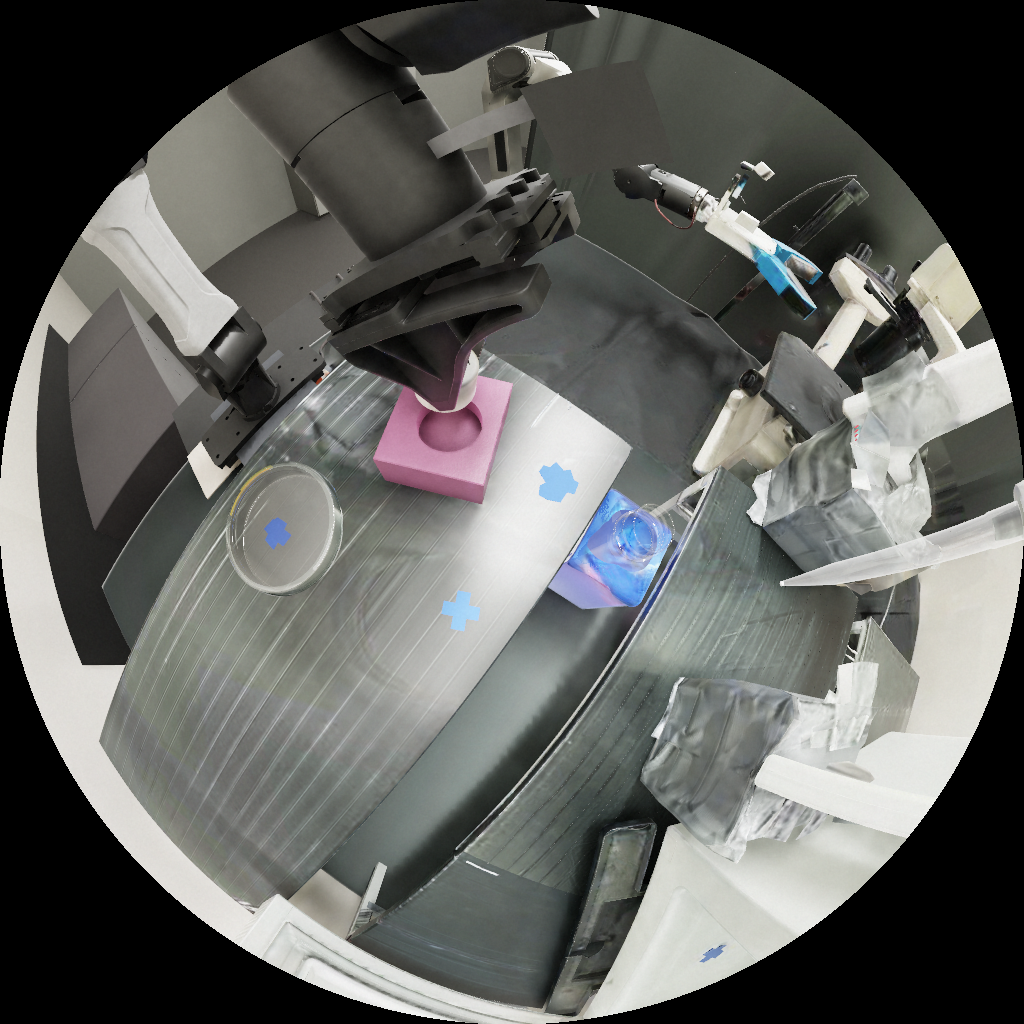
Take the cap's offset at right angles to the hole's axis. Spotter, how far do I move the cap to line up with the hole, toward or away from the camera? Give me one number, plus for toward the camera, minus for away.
+23.6 mm
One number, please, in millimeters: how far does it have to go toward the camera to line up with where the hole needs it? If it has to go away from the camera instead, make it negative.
+23.6 mm
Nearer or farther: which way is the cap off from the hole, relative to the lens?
Farther
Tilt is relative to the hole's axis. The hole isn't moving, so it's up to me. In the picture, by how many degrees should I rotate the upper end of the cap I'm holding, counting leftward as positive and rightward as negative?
6°
